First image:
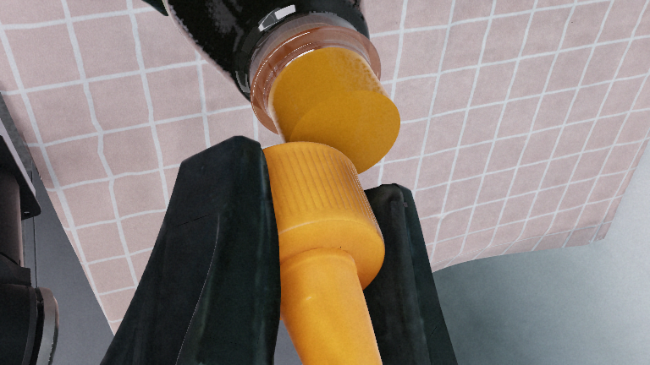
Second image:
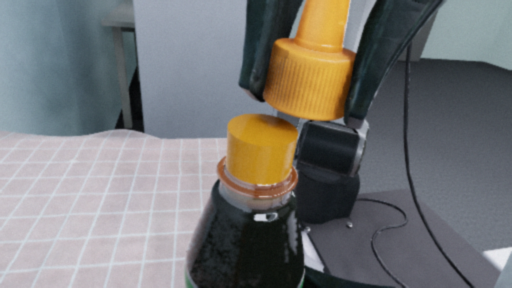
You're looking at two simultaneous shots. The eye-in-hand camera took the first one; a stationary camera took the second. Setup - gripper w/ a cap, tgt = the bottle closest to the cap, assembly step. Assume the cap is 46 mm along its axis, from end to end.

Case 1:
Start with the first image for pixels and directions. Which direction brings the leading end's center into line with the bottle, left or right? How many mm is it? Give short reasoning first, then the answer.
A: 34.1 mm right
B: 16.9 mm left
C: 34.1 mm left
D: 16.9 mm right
Leading end at [284, 199], bottle at [345, 138]
Gap along the axis ≈ 8.2 mm
Pushed straight on, it lands at [273, 172]
Its miss has a component of 79.4 px left
Scale that way ≈ 4.71 px/mm
Offset = 79.4 / 4.71 = 16.9 mm
Final answer: D
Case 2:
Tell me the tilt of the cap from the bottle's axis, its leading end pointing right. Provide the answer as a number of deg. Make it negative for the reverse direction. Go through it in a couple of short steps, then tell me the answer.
Leading end at [284, 199]
30 mm back along its center line: [326, 320]
If it were straight, that would be at [332, 319]
The difference has a component of 4.9 px left
At about 5.74 px/mm, that's 4.9 / 5.74 = 0.9 mm
Its rear end leans asin(0.9 / 30) = 2° that way, so its leading end points right
Final answer: 2
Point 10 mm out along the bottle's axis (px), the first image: [362, 170]
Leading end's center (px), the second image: [304, 102]
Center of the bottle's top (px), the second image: [263, 128]
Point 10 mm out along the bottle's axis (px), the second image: [266, 102]
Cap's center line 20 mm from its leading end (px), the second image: [317, 47]
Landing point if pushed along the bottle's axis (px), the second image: [300, 122]
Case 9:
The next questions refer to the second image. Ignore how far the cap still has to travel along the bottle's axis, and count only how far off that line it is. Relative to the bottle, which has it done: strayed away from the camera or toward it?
away
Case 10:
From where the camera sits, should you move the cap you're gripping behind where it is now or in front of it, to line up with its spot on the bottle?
In front
